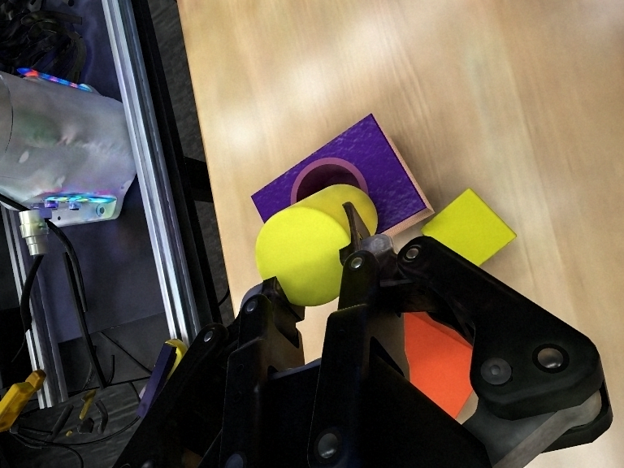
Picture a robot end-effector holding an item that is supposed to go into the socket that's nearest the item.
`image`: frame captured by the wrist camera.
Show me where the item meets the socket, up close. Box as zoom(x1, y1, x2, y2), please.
zoom(230, 110, 460, 340)
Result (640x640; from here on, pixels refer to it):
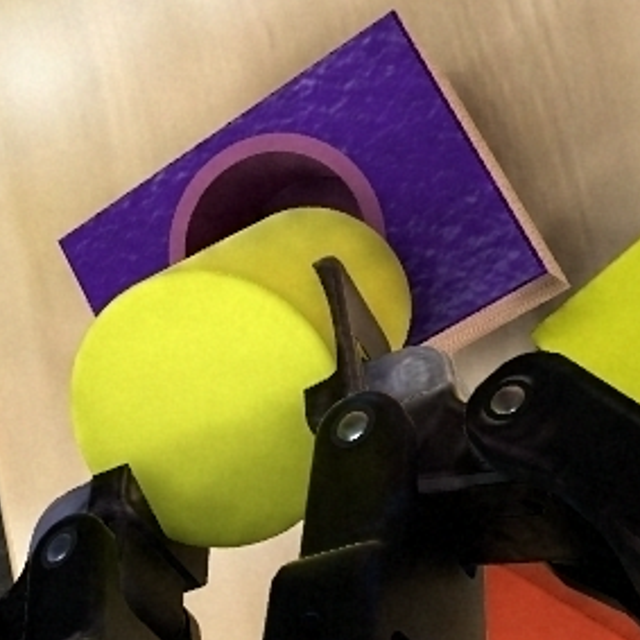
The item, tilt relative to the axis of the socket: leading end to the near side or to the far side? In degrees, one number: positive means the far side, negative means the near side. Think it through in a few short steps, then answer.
Leading end at [312, 304]
50 mm back along its center line: [250, 366]
If it were straight, that would be at [217, 292]
The difference has a component of 43.8 px to the near side
At about 5.86 px/mm, that's 43.8 / 5.86 = 7.5 mm
Its back end leans asin(7.5 / 50) = 9° that way, so its leading end points to the far side
=> 9
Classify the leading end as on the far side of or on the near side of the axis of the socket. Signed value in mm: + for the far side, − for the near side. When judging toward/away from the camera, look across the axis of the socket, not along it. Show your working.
Leading end at [312, 304], socket at [272, 247]
Gap along the axis ≈ 6.2 mm
Pushed straight in, it lands at [321, 305]
Its miss has a component of 59.5 px to the near side
Scale that way ≈ 4.52 px/mm
Offset = 59.5 / 4.52 = 13.2 mm
=> -13.2
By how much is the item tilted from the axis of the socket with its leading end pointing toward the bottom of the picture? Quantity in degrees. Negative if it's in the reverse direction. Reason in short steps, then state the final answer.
Leading end at [312, 304]
50 mm back along its center line: [250, 366]
If it were straight, that would be at [217, 292]
The difference has a component of 66.0 px toward the bottom of the picture
At about 6.29 px/mm, that's 66.0 / 6.29 = 10.5 mm
Its back end leans asin(10.5 / 50) = 12° that way, so its leading end points toward the top of the picture
=> -12
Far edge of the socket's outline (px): [186, 231]
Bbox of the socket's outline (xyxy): [184, 151, 367, 344]
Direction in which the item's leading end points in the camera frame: [0.27, -0.23, 0.93]
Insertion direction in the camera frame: [0.38, 0.00, 0.93]
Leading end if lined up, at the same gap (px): [262, 245]
